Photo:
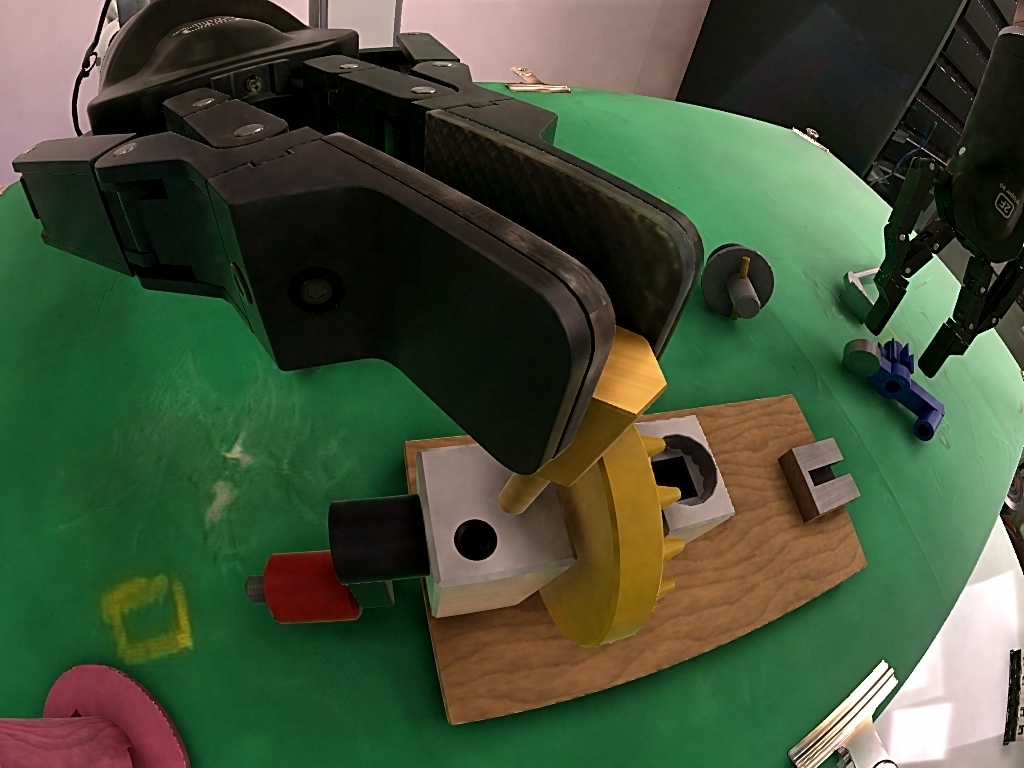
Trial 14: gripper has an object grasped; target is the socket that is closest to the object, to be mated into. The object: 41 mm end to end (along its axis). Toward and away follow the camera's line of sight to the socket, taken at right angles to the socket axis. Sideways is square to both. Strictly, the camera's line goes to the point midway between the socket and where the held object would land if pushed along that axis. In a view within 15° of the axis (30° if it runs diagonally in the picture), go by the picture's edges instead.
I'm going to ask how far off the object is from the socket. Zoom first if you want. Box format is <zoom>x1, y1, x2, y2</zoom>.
<zoom>420, 430, 580, 590</zoom>
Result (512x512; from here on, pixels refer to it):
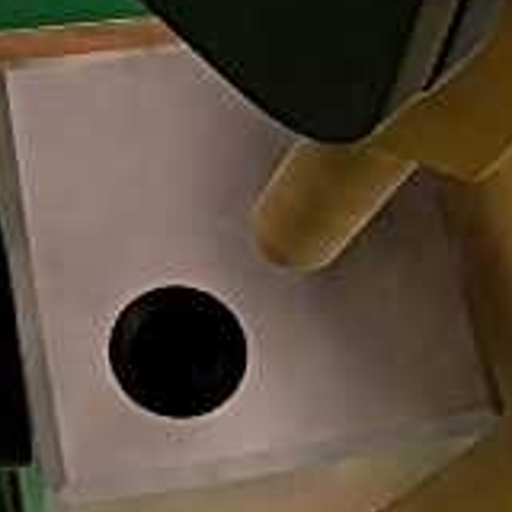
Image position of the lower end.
(295, 230)
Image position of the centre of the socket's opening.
(178, 351)
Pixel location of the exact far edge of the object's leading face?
(312, 190)
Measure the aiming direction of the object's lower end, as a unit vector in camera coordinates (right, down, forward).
[-0.23, 0.53, 0.82]
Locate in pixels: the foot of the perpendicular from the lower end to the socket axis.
(198, 299)
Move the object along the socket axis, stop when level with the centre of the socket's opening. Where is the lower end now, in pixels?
(265, 288)
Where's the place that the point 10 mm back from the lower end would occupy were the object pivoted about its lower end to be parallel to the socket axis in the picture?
(332, 157)
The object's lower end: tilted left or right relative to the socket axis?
Left
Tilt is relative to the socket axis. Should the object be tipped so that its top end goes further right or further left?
left
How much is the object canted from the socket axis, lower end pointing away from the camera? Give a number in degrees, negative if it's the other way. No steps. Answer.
+0.4
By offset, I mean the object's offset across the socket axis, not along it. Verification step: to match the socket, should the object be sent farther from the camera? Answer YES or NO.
NO
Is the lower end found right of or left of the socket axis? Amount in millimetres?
3.0 mm right
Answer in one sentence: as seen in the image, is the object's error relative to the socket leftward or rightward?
Its error is rightward.
